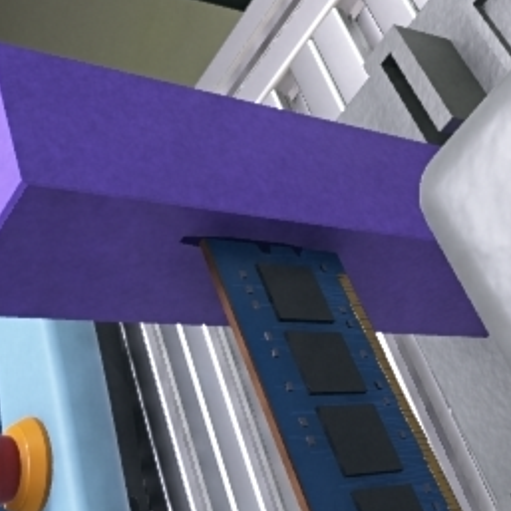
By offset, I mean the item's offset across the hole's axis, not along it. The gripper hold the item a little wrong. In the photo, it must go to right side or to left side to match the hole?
Left side
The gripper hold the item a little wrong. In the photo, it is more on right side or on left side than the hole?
Right side
